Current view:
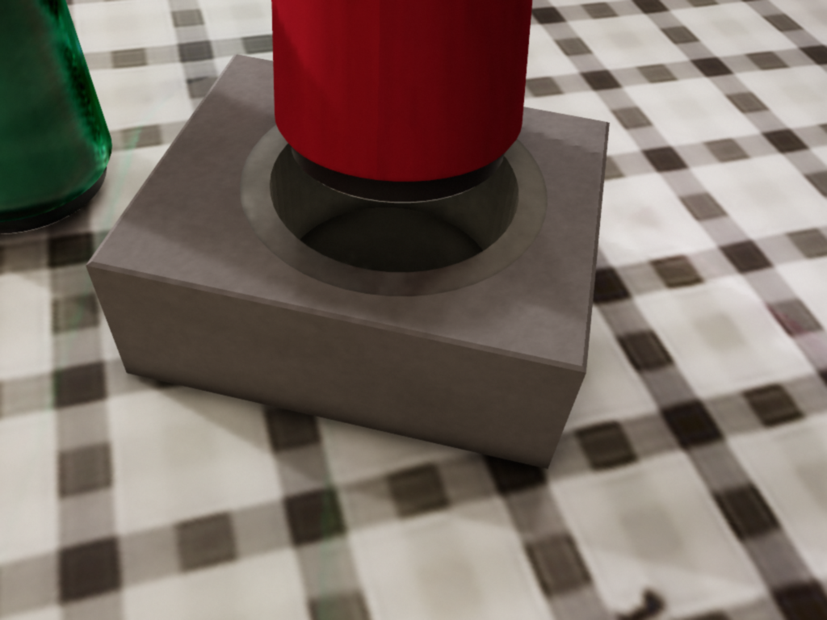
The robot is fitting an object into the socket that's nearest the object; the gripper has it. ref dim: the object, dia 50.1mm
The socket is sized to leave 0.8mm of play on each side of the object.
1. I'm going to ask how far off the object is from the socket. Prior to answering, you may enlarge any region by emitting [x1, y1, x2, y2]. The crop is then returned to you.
[160, 0, 640, 480]
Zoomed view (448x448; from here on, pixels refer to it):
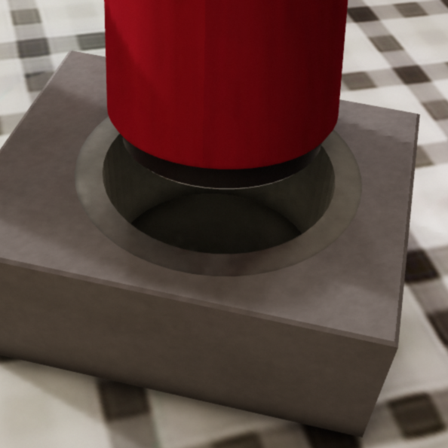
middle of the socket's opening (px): (219, 169)
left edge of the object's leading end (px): (123, 132)
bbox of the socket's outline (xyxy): [103, 101, 335, 253]
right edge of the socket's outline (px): (335, 176)
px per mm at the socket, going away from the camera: 2.9
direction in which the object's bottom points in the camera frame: [-0.04, 0.75, 0.66]
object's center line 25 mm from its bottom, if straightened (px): (228, 35)
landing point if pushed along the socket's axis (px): (221, 150)
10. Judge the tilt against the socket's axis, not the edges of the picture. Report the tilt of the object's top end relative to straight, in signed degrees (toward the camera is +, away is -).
-8°
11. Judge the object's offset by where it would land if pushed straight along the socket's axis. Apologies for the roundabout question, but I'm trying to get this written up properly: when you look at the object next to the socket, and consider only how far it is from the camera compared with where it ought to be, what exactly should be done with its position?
Move it closer to the camera
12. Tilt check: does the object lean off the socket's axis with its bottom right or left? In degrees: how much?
right, 1 deg
